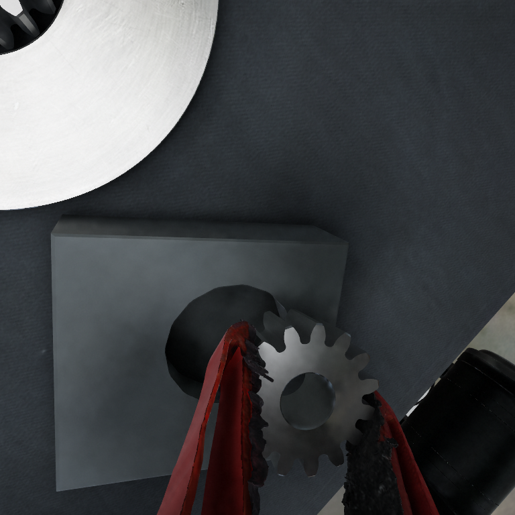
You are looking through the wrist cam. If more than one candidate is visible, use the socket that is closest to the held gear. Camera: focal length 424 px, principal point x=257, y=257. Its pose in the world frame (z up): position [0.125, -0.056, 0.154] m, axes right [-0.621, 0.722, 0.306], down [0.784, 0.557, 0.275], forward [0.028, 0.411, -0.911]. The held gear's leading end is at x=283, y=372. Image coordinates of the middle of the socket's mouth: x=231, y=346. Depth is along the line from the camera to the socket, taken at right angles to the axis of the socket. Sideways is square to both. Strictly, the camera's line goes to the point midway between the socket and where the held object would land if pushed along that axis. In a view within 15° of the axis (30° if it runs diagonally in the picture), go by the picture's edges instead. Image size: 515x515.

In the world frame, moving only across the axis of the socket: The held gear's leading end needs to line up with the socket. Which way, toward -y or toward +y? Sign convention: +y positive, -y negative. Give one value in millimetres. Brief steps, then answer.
Move to the right ≈ -9.9 mm, along [-0.93, 0.37, 0.00]
Move away from the viewer ≈ -12.9 mm, along [0.37, 0.93, 0.00]
y: -9.9 × 0.37 + -12.9 × 0.93 = -15.7 mm
Answer: -15.7

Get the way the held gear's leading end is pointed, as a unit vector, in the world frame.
[0.13, 0.23, -0.96]

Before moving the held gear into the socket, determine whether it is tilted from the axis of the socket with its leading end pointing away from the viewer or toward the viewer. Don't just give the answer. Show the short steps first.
If it were straight, the held gear would be seen about 38° from end-on
It's seen about 23° from end-on
Its back end leans 38 - 23 = 15° toward the viewer, so its leading end points away from the viewer
Answer: Away

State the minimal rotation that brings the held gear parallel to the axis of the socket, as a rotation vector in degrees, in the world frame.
[-13, 7, 0]

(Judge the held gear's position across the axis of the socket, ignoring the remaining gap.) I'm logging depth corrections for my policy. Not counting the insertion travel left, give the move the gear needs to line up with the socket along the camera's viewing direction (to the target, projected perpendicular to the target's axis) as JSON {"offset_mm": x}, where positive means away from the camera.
{"offset_mm": -12.9}

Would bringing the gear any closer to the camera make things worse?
No
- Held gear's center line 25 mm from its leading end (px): x=307, y=400
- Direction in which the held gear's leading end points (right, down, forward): [-0.21, -0.04, 0.98]
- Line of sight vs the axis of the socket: 32°
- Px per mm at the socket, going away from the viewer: 2.6
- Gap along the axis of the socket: 10.2 mm
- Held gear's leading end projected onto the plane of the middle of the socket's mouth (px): x=272, y=357
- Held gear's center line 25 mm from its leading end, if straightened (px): x=316, y=420
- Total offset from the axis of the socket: 16.2 mm
